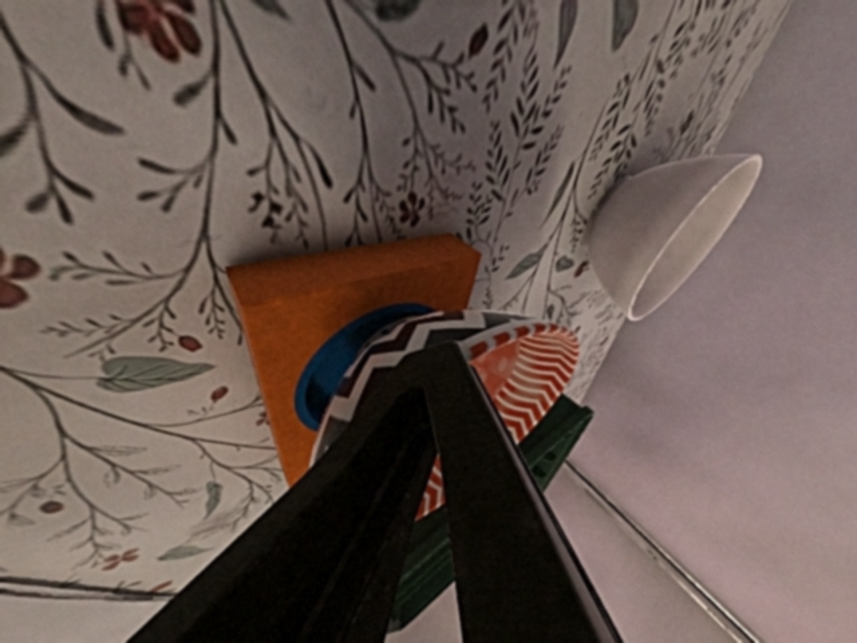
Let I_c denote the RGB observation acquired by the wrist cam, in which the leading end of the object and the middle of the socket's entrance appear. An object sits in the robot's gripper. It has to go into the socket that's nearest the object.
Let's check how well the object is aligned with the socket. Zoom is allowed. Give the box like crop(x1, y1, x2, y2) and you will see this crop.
crop(270, 150, 560, 440)
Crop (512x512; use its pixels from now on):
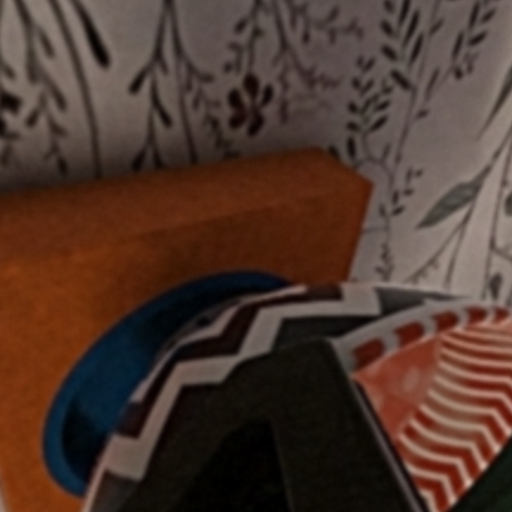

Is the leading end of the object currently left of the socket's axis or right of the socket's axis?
Right

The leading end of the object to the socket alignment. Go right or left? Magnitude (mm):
12.0 mm left

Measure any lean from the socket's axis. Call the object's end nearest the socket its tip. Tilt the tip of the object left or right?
Left

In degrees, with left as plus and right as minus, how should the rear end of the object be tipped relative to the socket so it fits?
-3°

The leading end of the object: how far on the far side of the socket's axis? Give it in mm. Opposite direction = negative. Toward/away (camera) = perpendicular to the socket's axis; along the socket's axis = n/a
-7.4

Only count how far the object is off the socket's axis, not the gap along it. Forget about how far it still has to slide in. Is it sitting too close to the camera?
Yes
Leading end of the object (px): [227, 365]
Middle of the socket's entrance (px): [195, 396]
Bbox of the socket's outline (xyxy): [61, 285, 302, 491]
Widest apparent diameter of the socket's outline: 275 px
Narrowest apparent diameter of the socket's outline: 155 px
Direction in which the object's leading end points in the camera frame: [-0.53, -0.61, 0.59]
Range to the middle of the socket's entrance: 16.3 cm
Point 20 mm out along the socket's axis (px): [232, 447]
